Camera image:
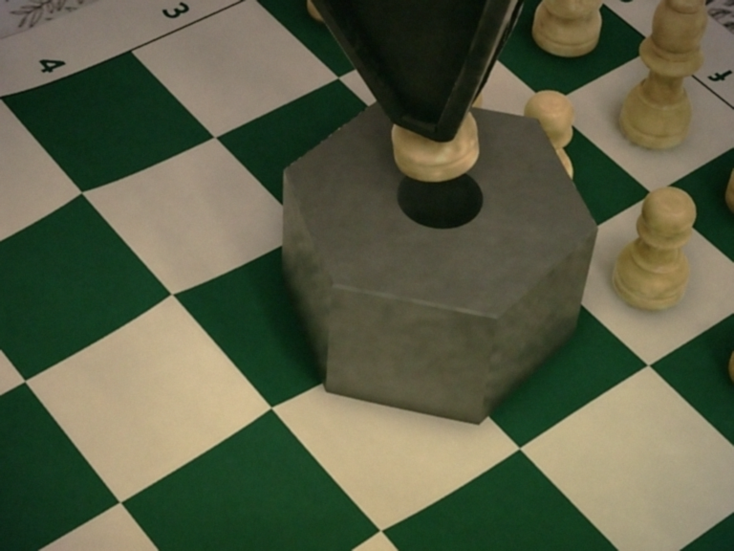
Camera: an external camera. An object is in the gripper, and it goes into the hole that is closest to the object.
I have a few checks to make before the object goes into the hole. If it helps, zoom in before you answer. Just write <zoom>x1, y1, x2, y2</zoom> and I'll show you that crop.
<zoom>340, 100, 510, 270</zoom>
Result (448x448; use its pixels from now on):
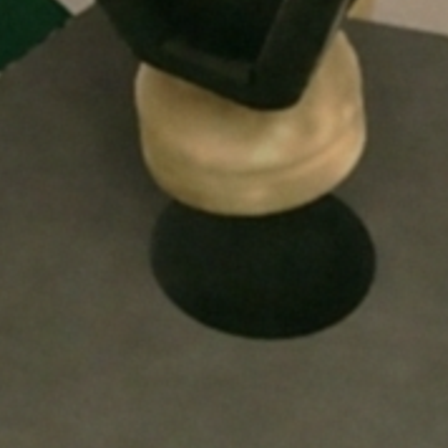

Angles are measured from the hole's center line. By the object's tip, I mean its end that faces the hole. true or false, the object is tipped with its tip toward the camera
true

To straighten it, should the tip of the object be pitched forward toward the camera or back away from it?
The tip should be pitched back away from the camera.

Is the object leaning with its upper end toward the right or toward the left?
Its upper end is leaning toward the left.

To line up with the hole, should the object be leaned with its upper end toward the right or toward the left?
Its upper end should be leaned toward the right.

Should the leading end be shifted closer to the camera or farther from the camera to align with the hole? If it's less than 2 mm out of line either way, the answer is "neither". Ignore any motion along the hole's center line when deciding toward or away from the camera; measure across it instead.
neither

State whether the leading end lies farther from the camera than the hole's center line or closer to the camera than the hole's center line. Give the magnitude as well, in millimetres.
Farther, 0.2 mm
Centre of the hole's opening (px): (262, 254)
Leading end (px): (253, 141)
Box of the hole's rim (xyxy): [149, 172, 376, 339]
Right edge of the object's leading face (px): (364, 140)
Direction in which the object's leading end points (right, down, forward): [0.11, 0.68, 0.72]
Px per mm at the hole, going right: 12.8
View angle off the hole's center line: 43 degrees
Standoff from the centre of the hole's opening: 12.1 mm
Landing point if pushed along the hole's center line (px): (241, 250)
